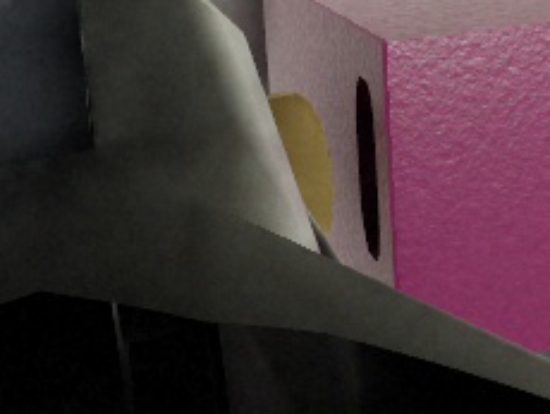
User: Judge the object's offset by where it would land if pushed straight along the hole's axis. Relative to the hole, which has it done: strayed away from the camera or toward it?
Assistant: away
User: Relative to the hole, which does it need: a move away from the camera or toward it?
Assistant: toward
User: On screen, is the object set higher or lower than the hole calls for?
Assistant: higher
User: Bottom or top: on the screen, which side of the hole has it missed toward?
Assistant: top
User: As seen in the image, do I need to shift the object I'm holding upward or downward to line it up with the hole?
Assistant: downward
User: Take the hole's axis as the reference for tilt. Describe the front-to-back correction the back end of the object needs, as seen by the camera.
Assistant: Leaning toward the camera
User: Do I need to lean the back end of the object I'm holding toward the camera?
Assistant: Yes.
